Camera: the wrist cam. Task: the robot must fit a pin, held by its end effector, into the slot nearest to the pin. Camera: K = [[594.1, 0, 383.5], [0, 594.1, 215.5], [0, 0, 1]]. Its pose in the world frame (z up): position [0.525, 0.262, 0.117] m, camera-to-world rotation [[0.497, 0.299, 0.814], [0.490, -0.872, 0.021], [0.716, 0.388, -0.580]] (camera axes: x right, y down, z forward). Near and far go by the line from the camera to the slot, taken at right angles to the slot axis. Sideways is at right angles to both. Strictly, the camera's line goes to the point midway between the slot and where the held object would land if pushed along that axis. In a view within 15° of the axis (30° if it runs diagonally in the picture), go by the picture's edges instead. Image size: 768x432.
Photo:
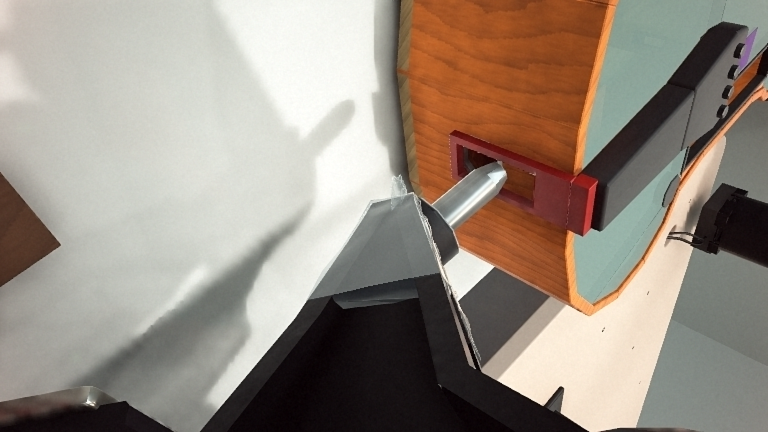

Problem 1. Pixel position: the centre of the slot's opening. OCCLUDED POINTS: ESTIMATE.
[494, 175]
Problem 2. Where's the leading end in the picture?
[500, 169]
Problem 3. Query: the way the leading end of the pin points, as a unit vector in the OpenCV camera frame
[0.76, -0.62, 0.19]
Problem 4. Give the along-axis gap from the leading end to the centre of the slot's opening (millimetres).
8.5
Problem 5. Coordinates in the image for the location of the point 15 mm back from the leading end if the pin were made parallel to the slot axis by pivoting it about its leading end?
[462, 201]
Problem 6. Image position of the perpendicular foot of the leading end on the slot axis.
[475, 191]
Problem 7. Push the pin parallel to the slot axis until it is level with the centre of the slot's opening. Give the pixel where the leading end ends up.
[519, 153]
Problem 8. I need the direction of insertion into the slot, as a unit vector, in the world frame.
[0.57, 0.82, 0.00]
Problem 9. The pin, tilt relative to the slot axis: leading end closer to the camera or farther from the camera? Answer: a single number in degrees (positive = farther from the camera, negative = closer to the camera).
-18
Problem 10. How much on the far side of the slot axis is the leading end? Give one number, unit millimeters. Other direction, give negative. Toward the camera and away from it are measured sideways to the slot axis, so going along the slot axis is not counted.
-13.4
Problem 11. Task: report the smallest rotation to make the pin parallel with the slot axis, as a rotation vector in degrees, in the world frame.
[-9, 6, -14]
